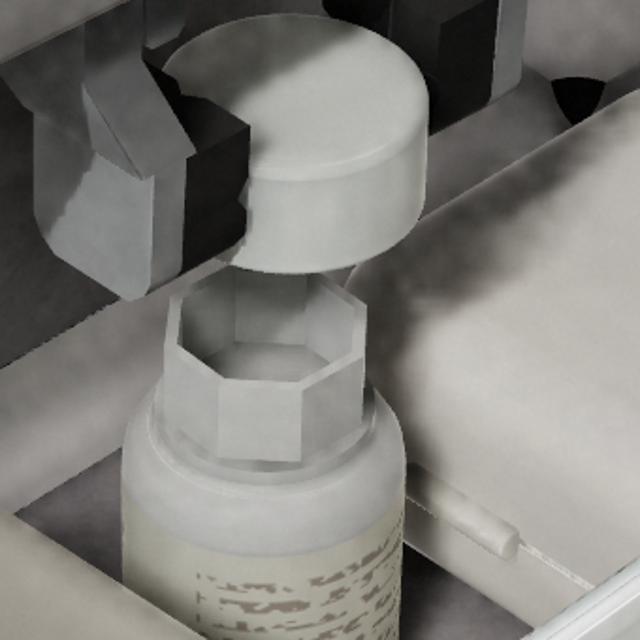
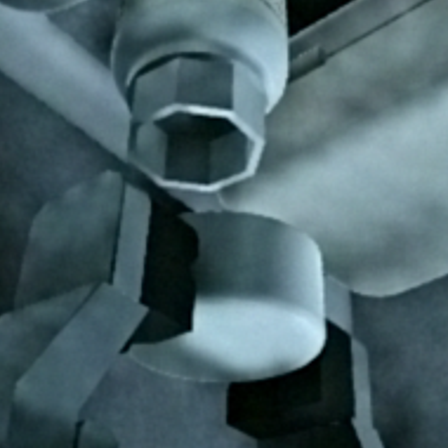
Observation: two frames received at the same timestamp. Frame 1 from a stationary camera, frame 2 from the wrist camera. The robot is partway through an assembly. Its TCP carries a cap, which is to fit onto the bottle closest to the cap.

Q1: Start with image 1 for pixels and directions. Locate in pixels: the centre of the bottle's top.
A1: (266, 325)
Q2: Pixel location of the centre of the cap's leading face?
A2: (290, 192)
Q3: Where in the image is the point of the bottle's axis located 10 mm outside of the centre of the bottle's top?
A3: (267, 256)
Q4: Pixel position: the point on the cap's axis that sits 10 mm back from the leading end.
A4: (291, 119)
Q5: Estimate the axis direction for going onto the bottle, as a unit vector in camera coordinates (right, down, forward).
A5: [-0.06, 0.77, 0.63]
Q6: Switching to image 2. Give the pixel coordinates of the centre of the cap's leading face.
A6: (222, 262)
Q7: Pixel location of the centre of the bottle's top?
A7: (193, 150)
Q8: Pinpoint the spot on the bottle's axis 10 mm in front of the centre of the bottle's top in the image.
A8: (191, 198)
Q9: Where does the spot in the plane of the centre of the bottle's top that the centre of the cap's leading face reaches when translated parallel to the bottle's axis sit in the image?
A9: (225, 144)
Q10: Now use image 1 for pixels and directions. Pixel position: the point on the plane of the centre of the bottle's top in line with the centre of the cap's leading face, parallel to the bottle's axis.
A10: (286, 354)
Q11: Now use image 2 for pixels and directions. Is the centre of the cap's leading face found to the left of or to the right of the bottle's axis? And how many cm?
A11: right, 0.53 cm
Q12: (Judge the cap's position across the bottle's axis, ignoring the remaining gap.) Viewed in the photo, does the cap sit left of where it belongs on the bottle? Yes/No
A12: No
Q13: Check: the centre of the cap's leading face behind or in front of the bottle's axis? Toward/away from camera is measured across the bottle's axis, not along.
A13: in front
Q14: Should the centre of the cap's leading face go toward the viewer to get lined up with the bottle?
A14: no
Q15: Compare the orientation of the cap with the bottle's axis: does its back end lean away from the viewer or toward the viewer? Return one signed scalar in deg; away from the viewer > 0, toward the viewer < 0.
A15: 0
